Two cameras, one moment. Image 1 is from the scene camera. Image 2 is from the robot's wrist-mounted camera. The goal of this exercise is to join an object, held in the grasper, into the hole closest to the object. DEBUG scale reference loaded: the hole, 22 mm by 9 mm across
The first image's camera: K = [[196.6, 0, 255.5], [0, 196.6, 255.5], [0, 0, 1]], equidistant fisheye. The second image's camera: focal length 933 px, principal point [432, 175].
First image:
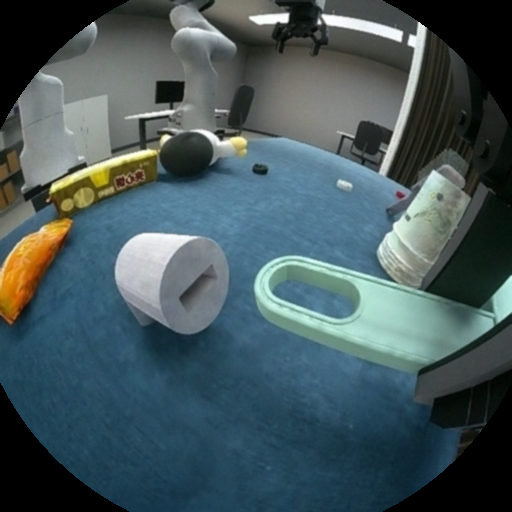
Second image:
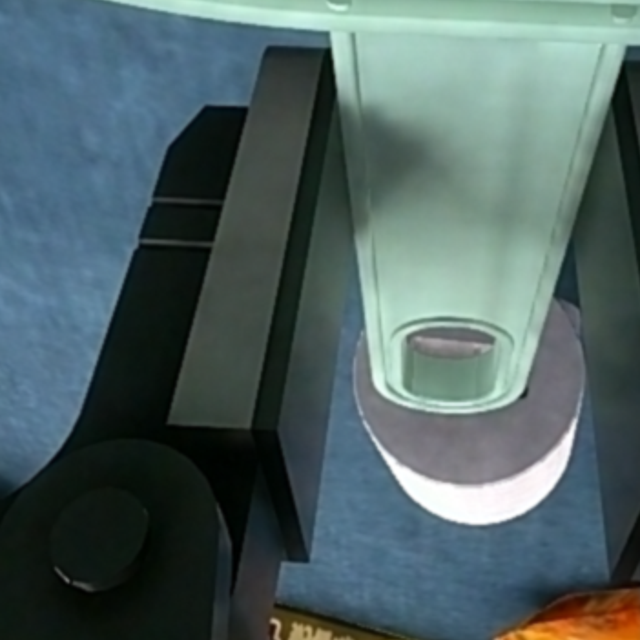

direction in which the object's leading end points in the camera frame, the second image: [-0.02, 0.57, 0.82]
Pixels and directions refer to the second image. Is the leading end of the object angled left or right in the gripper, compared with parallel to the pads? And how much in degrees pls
1° left
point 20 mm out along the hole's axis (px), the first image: [240, 299]
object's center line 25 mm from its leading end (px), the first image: [344, 308]
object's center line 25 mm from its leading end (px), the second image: [454, 310]
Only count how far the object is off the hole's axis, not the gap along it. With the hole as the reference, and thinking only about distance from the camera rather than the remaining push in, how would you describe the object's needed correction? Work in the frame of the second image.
Further from the camera
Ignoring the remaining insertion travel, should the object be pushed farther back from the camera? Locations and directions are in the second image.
Yes.
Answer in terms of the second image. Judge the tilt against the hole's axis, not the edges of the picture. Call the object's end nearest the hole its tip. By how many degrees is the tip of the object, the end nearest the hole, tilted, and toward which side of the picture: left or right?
7° to the left
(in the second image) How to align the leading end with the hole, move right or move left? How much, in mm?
4 mm right
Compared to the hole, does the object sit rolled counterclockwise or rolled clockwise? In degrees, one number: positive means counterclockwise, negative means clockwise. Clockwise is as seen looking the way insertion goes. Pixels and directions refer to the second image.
6
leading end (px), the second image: [446, 389]
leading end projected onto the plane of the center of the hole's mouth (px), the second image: [459, 438]
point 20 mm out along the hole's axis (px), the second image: [461, 329]
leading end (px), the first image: [260, 278]
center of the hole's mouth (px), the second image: [467, 366]
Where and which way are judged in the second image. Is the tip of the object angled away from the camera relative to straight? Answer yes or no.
no
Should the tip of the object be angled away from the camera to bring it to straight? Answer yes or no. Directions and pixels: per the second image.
yes
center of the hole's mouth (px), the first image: [200, 287]
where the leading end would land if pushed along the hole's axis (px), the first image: [188, 263]
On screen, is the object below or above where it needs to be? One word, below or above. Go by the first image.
above
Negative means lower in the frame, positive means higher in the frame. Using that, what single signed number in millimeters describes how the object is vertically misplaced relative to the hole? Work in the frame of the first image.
+8 mm
